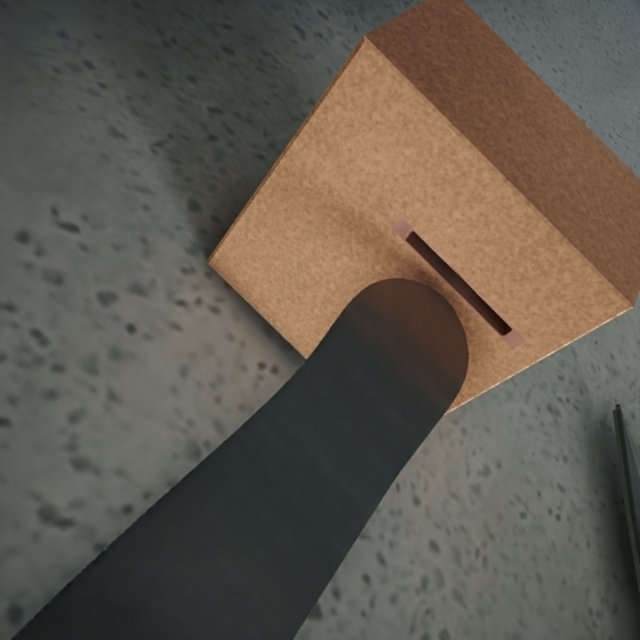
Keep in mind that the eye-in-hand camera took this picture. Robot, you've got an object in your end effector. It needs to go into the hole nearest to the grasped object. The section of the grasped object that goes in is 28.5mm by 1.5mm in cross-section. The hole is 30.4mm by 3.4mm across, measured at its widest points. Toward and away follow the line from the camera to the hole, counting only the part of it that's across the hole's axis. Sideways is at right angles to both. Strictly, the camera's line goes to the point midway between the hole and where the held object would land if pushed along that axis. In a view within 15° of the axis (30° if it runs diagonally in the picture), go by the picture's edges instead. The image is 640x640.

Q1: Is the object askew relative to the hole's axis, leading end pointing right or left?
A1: Right

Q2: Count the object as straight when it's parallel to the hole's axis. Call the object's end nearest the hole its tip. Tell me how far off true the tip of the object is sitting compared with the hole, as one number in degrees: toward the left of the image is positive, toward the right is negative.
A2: -2°

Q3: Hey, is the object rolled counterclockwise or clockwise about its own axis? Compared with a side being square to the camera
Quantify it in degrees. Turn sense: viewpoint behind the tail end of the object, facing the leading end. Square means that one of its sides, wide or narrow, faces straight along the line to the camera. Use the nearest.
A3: Clockwise, 11 degrees

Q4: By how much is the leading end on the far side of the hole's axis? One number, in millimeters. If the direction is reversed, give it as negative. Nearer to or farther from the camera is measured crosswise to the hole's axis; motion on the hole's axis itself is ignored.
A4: 3.2

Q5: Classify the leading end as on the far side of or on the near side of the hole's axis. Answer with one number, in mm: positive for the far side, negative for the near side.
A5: 3.2

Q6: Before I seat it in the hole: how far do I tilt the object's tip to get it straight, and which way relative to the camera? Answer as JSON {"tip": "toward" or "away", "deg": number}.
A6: {"tip": "away", "deg": 3}

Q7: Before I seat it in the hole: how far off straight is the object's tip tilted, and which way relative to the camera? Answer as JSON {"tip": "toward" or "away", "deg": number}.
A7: {"tip": "toward", "deg": 3}

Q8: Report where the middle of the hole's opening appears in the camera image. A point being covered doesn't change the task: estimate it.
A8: (458, 283)

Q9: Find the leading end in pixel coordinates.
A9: (444, 299)

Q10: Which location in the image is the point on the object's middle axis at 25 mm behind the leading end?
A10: (389, 369)

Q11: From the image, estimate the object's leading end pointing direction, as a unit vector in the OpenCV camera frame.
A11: [0.54, -0.56, 0.63]

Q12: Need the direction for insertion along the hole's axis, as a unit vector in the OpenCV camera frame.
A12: [0.50, -0.54, 0.67]

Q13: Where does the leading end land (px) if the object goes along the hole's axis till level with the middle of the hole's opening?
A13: (449, 291)
